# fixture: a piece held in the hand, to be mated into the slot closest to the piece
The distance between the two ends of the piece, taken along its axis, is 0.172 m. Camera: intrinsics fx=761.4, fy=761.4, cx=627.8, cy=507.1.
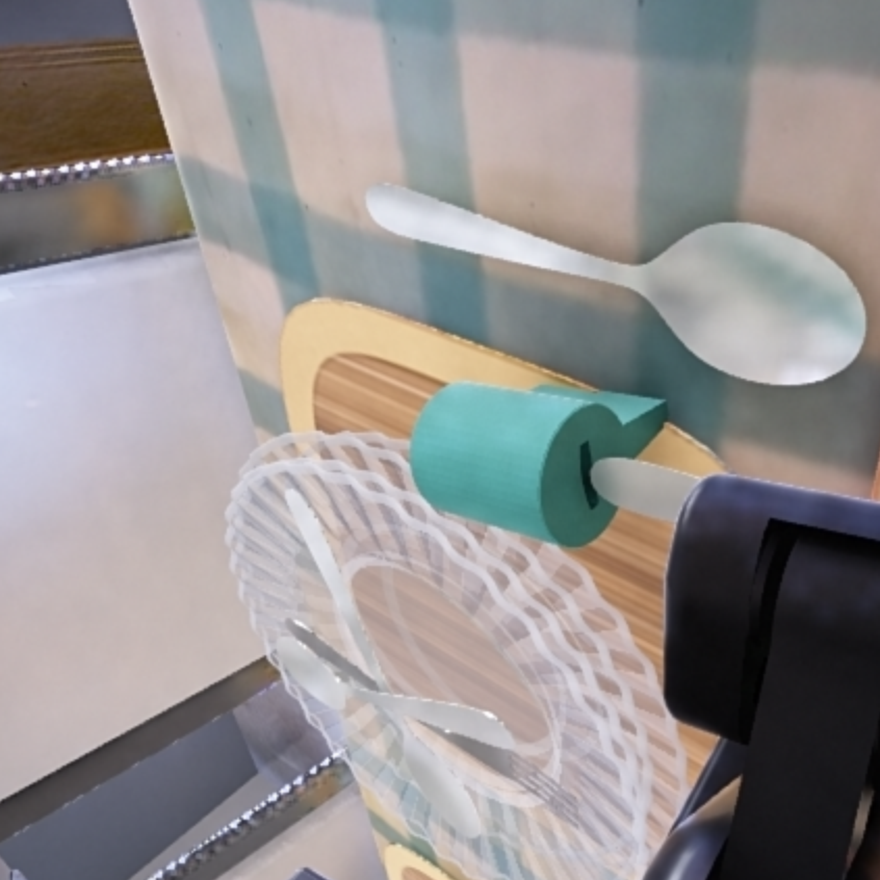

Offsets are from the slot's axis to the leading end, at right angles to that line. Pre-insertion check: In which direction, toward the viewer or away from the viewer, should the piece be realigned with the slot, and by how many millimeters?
Away from the viewer, 3 mm
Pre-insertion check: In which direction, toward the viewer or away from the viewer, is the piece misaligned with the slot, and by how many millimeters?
Toward the viewer, 3 mm
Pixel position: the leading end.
(591, 477)
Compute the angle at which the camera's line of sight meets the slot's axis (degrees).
55 deg
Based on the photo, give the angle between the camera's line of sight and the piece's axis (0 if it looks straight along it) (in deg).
60 deg
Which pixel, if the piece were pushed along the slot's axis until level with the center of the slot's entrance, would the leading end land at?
(581, 474)
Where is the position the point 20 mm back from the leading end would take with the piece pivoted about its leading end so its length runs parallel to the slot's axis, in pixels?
(657, 492)
